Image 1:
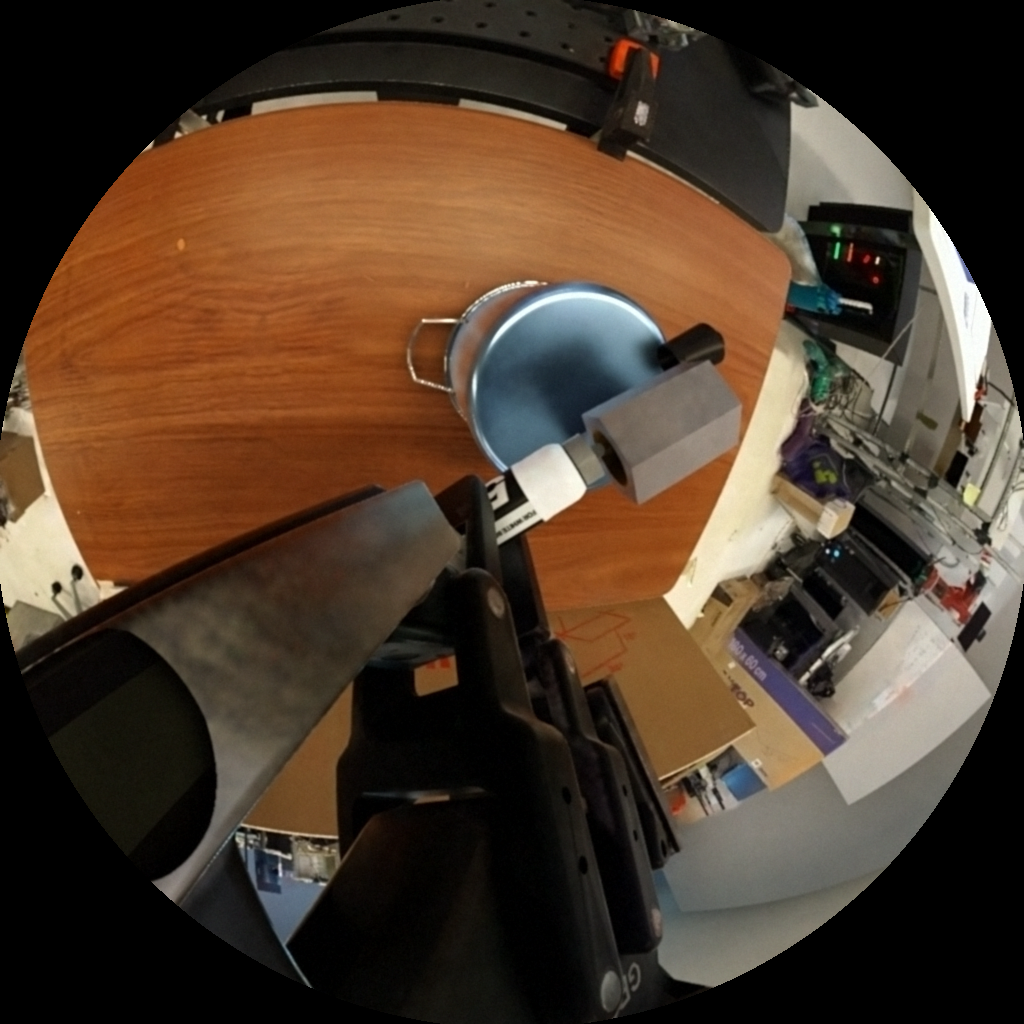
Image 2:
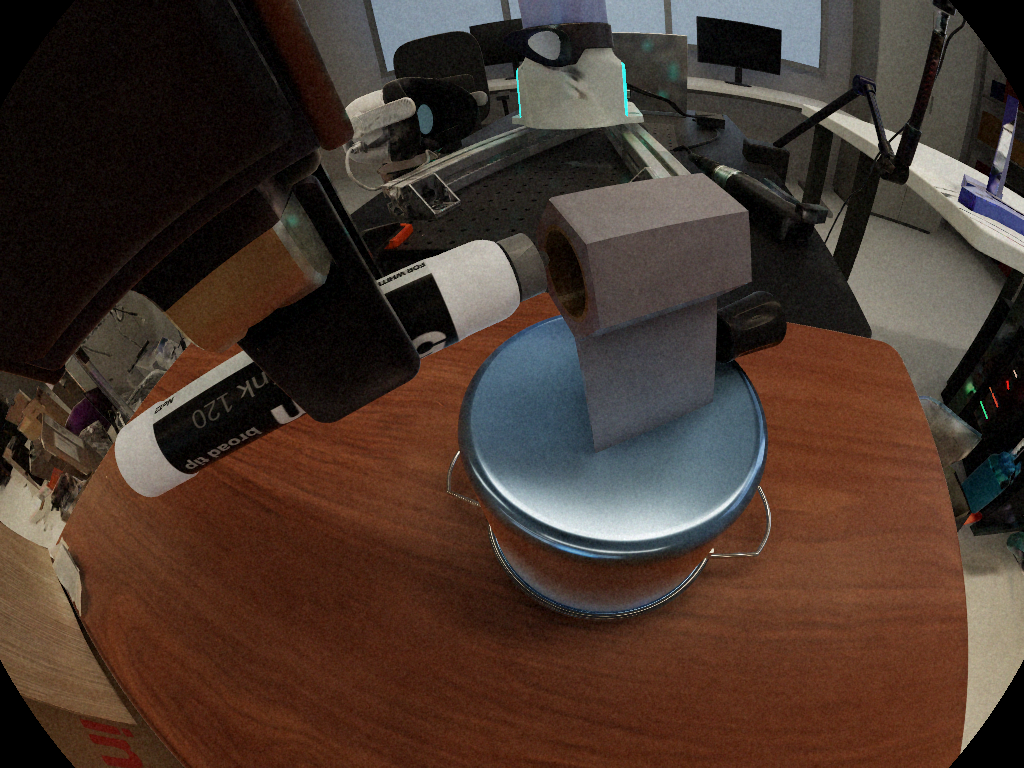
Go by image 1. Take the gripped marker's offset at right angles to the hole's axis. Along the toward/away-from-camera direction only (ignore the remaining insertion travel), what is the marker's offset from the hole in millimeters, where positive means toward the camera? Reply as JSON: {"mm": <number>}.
{"mm": 4.4}
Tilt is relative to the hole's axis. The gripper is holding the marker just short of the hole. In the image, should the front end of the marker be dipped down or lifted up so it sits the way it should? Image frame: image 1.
down
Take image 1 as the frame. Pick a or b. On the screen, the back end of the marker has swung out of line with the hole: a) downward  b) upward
a
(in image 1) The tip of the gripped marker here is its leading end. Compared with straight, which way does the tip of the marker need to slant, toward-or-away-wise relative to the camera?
Away from the camera
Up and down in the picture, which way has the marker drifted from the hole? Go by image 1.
Up
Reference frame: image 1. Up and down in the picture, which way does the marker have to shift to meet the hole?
Down
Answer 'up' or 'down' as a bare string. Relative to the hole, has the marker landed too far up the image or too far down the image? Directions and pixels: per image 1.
up
